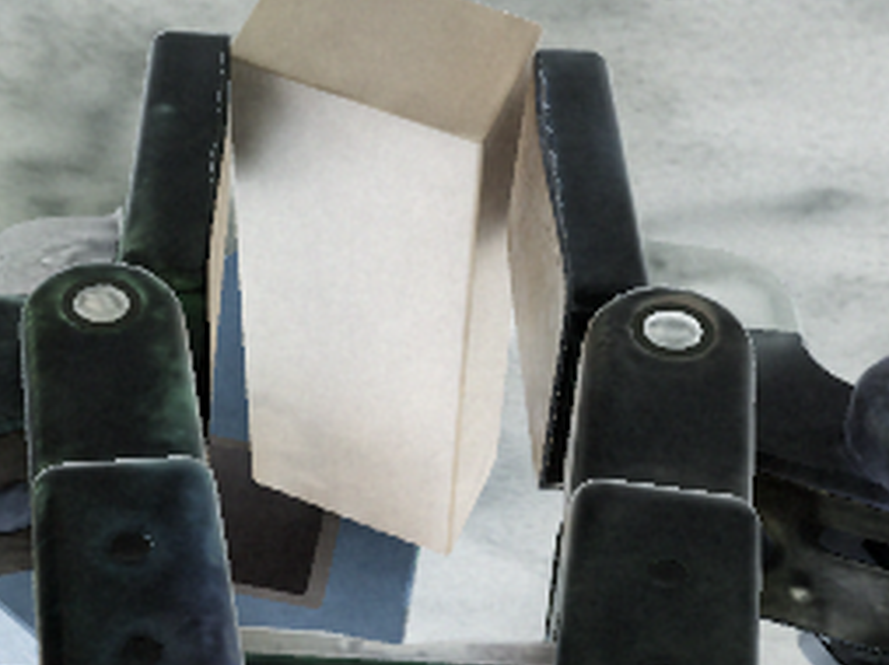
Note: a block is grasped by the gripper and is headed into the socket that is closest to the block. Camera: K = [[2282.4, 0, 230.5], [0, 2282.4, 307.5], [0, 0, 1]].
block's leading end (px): [374, 469]
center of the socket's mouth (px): [205, 508]
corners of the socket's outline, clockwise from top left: [110, 425], [334, 467], [305, 596], [73, 551]
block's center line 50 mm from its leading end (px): [380, 210]
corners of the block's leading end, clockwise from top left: [303, 383], [497, 457], [449, 559], [251, 481]
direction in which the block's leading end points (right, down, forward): [0.04, 0.56, 0.83]
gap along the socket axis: 10.6 mm
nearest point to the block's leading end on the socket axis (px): [206, 463]
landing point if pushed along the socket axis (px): [368, 515]
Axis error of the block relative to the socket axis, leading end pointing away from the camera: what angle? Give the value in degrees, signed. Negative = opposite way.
1
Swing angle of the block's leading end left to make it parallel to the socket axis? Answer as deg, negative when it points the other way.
3
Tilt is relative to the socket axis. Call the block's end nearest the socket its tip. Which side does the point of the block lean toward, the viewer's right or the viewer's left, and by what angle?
The viewer's right, 3°
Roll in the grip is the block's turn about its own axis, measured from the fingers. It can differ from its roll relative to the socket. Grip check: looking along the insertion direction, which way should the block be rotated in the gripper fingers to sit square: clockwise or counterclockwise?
Counterclockwise
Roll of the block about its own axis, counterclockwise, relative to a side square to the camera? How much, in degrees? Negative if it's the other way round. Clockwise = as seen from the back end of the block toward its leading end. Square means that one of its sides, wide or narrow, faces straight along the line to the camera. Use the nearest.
-22
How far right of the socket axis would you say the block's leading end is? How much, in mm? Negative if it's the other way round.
19.4
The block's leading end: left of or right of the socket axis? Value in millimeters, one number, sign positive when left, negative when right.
-19.4
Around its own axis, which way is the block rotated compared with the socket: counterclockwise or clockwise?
clockwise
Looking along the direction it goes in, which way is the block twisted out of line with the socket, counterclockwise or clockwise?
It's twisted 13° clockwise out of line.
